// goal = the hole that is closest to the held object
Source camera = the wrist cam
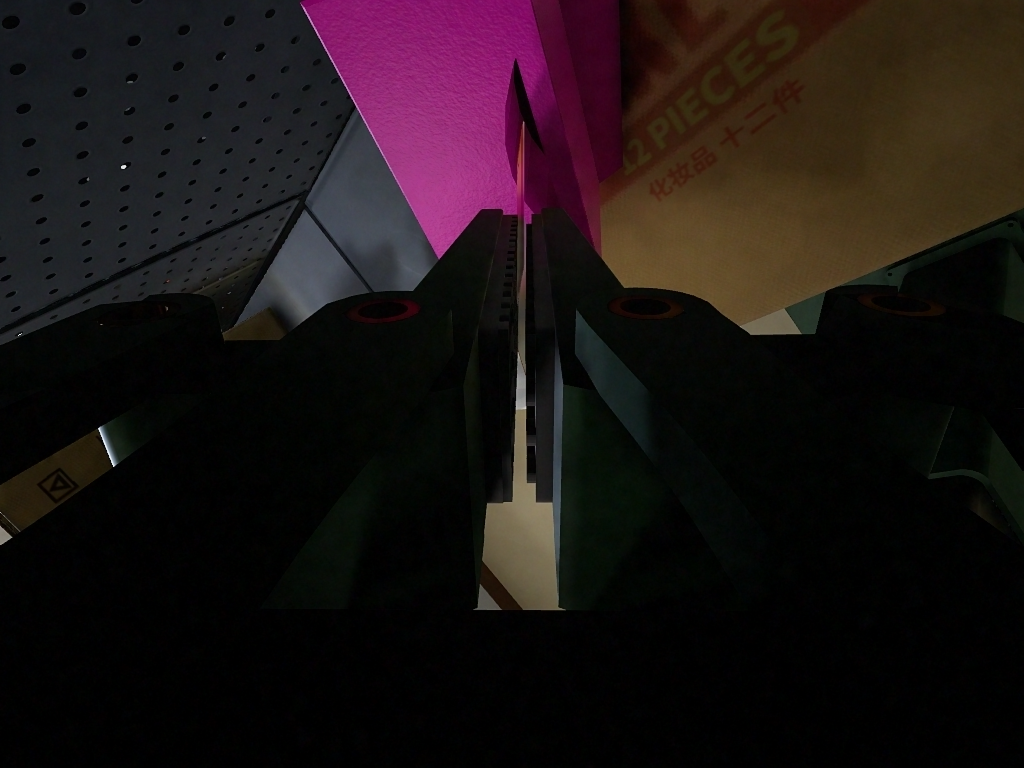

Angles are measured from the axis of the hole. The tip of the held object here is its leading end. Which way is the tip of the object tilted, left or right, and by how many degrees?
Left, 3 degrees

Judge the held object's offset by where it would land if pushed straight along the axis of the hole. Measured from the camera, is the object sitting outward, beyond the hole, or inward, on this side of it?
Outward

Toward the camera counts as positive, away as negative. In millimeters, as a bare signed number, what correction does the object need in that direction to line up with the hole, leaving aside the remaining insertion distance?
9.2

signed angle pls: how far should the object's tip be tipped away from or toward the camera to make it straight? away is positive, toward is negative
-4°

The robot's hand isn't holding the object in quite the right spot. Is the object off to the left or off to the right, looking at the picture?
It's off to the right.

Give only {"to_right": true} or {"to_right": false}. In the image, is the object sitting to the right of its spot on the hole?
{"to_right": true}

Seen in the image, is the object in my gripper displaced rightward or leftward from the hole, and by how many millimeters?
Rightward, 3.1 mm
